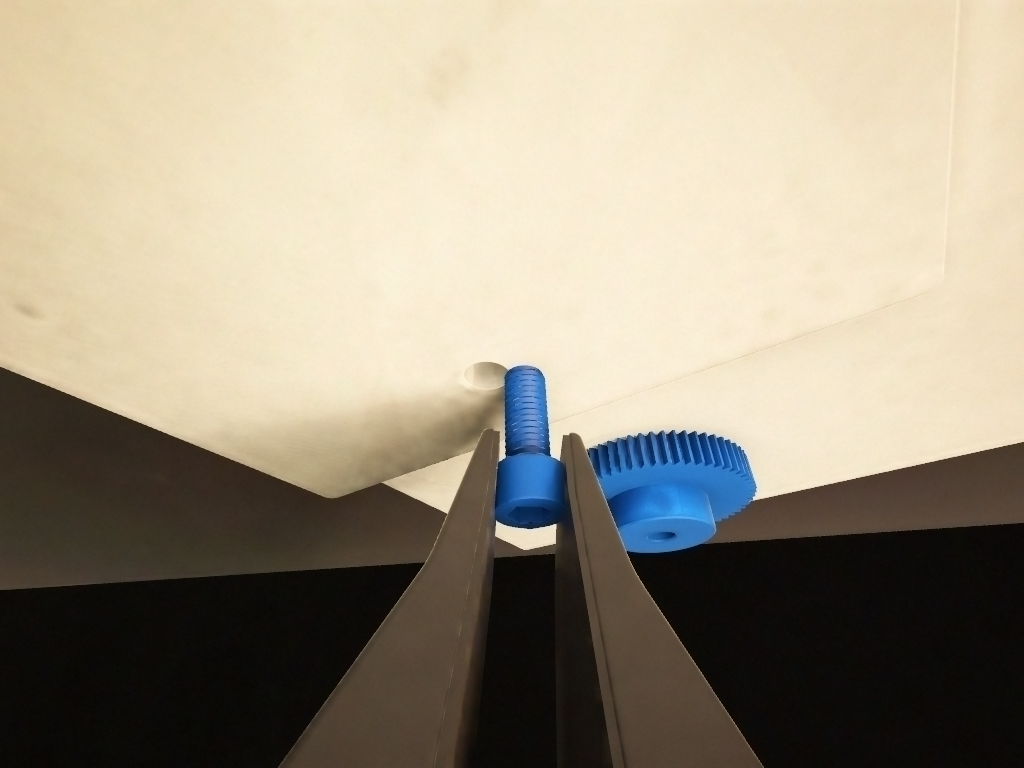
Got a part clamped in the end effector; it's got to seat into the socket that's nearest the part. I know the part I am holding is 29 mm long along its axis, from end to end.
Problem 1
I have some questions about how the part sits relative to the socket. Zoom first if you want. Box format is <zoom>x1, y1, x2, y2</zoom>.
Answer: <zoom>450, 300, 660, 510</zoom>
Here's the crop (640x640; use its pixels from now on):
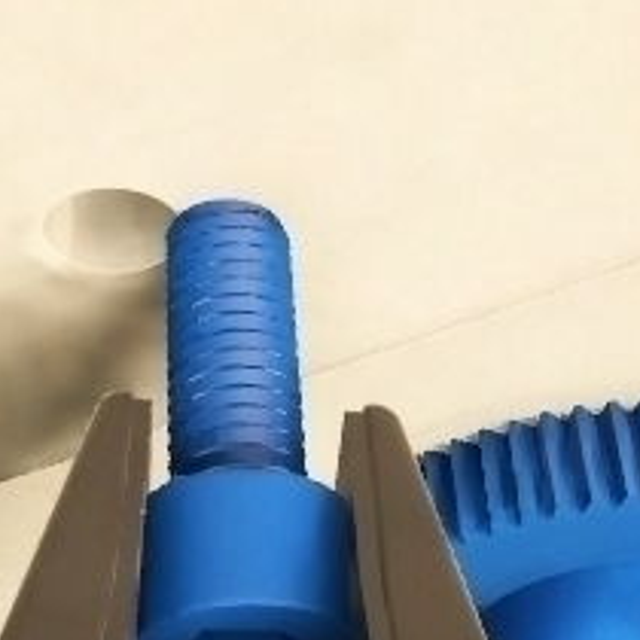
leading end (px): [227, 237]
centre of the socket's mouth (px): [113, 233]
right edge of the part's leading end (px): [290, 237]
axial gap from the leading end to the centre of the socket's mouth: 0.3 mm
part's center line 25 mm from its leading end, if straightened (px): [238, 598]
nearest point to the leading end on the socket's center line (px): [112, 236]
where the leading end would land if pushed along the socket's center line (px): [227, 234]
